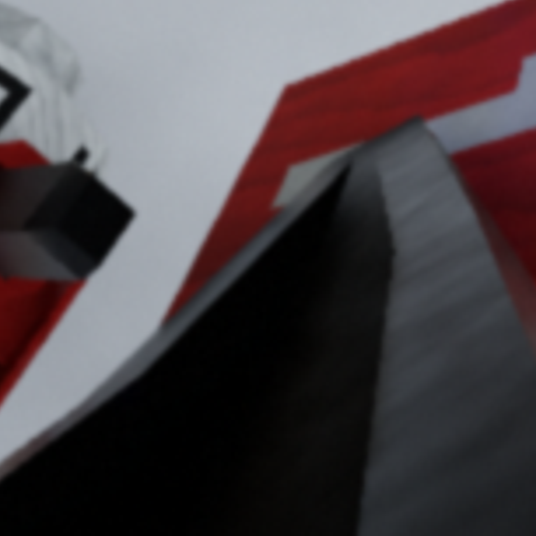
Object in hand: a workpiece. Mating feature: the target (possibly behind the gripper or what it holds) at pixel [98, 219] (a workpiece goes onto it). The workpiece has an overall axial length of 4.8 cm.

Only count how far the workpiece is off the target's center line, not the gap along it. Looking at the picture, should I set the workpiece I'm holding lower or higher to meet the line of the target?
higher
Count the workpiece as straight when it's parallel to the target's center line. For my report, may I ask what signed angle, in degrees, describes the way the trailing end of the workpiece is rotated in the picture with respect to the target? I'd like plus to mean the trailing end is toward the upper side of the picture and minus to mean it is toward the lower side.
+12°
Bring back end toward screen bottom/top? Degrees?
Toward screen bottom, 12°
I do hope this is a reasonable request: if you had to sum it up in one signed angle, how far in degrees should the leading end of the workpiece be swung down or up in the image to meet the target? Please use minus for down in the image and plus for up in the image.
+12°
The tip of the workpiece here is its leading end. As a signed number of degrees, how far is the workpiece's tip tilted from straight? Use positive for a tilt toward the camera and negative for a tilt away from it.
+10°
